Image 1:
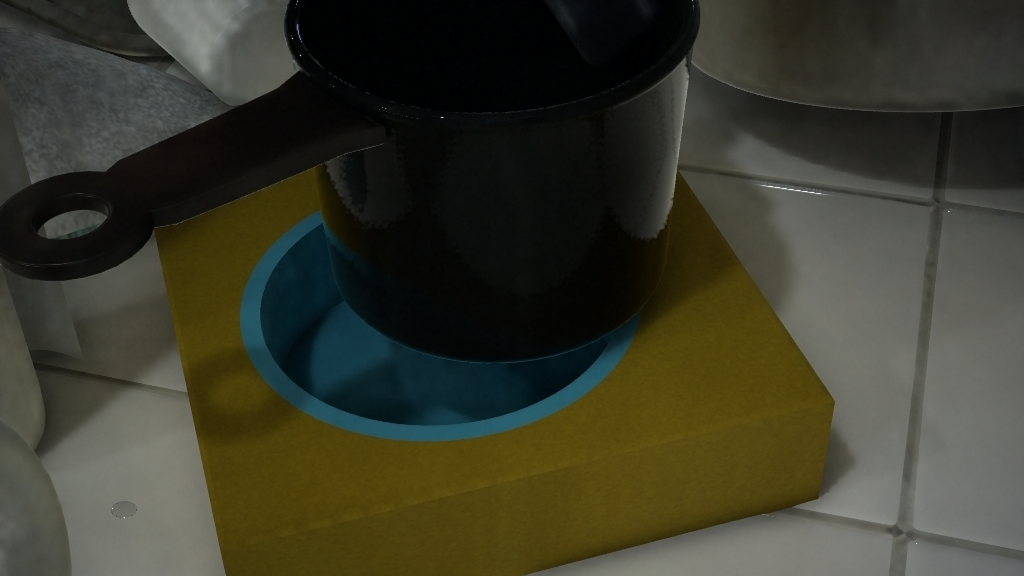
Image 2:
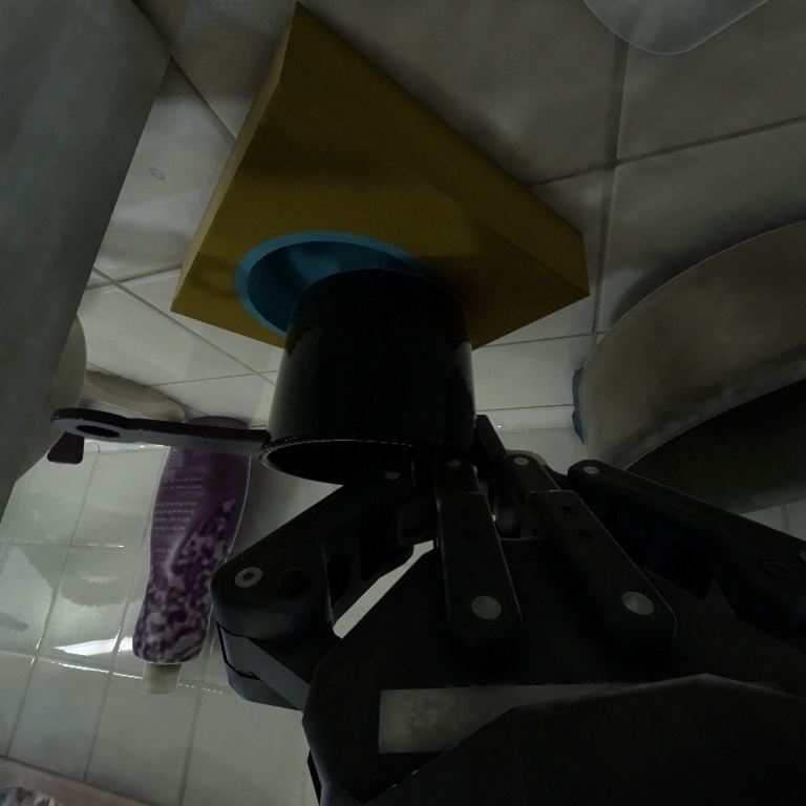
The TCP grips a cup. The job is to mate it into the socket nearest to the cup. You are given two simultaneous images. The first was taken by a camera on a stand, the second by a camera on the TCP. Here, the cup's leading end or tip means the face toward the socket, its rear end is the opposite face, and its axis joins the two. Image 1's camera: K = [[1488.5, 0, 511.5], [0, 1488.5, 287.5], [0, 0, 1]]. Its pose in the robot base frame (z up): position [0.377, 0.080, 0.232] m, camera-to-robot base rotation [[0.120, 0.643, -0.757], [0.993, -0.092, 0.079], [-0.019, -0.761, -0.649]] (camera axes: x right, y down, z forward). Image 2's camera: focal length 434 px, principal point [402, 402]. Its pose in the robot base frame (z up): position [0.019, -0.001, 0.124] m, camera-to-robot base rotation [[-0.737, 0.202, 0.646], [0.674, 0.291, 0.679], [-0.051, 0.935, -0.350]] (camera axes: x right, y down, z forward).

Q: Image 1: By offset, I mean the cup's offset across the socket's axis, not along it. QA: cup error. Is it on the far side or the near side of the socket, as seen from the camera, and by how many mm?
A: Far side, 8.3 mm
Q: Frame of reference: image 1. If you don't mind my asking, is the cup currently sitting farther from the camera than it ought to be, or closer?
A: farther
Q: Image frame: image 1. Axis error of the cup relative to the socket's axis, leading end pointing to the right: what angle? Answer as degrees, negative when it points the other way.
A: 0
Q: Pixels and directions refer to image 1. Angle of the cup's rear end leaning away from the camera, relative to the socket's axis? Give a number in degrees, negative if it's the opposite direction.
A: +1
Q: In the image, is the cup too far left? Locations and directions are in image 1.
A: No
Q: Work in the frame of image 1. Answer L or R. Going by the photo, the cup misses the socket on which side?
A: R
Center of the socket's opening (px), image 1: [441, 296]
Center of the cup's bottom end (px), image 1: [499, 260]
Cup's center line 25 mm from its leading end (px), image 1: [495, 164]
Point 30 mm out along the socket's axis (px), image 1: [433, 181]
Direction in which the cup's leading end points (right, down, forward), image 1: [0.02, 0.77, 0.64]
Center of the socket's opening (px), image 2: [345, 307]
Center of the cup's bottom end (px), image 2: [381, 320]
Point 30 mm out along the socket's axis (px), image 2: [338, 376]
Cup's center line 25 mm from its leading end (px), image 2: [378, 376]
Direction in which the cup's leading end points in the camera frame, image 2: [0.04, -0.93, 0.36]
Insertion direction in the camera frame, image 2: [0.05, -0.94, 0.35]
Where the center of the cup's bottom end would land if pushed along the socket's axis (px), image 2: [382, 315]
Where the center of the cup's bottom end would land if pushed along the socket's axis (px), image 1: [499, 268]
